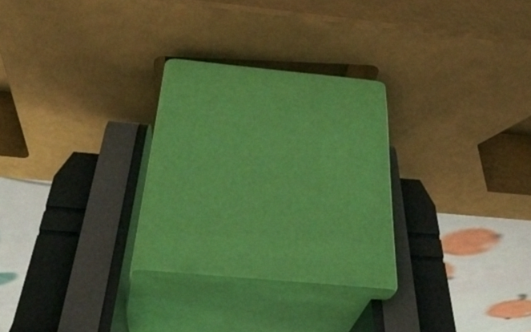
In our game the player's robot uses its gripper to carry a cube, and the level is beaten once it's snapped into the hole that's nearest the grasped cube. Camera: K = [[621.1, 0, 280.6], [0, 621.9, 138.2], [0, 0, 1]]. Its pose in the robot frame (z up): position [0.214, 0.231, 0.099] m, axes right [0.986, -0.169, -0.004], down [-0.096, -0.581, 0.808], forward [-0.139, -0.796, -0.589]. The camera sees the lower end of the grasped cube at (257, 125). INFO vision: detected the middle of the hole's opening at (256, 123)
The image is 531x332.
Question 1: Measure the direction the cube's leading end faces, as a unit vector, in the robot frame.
[0.01, 0.01, -1.00]
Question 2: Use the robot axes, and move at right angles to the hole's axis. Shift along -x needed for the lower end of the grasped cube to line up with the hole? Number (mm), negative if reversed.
0.7
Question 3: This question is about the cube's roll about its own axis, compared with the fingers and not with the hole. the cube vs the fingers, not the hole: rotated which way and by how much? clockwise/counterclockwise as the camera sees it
clockwise, 6.8°
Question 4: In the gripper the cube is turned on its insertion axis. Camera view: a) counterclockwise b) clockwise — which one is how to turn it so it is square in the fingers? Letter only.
a
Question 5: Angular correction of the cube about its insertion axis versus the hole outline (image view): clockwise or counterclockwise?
counterclockwise
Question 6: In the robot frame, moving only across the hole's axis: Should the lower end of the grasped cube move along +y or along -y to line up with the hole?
-y
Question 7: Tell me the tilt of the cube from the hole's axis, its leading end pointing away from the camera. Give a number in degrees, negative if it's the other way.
-0.8
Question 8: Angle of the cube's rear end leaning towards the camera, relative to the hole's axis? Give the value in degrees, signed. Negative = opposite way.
-0.8
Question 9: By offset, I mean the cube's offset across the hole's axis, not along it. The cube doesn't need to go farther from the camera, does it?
Yes, it does.
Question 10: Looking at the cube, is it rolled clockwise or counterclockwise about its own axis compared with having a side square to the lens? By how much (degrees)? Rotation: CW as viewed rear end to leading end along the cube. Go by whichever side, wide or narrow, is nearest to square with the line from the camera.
Clockwise, 11.1 degrees
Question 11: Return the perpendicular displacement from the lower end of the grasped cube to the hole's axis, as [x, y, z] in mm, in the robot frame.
[-0.7, -1.6, 0.0]
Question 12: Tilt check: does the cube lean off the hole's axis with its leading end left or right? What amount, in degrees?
Right, 0.3 degrees
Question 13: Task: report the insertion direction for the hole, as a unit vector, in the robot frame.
[0.00, 0.00, -1.00]
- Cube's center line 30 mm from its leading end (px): (251, 272)
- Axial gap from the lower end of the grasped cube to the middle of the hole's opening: 1.7 mm
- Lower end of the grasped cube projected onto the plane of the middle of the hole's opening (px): (257, 118)
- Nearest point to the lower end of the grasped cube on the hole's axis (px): (255, 130)
